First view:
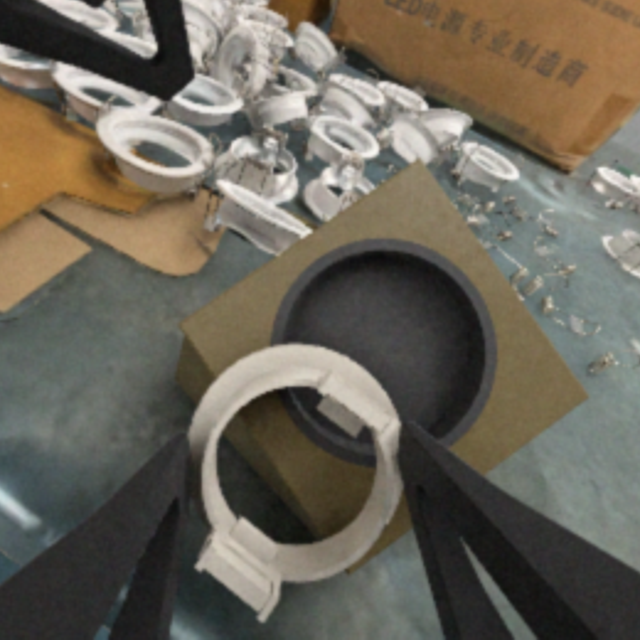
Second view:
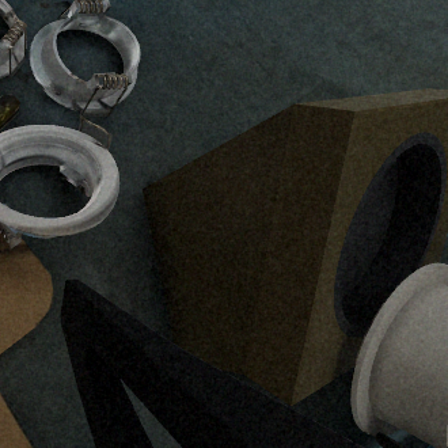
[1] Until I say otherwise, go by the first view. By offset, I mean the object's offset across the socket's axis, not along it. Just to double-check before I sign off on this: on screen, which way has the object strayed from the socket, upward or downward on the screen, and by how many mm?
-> Downward, 28.0 mm
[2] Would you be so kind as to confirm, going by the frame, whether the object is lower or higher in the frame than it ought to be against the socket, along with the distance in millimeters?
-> Lower, 28.0 mm
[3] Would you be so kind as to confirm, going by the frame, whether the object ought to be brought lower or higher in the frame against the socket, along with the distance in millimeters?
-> Higher, 28.0 mm
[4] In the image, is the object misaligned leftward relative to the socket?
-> Yes
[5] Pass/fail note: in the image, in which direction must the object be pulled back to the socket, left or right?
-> Right
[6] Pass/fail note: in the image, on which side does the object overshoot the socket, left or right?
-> Left
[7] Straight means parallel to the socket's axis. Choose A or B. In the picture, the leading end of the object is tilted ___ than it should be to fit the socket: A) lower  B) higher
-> A
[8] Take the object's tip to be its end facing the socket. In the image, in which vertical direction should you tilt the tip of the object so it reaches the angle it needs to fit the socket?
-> Up
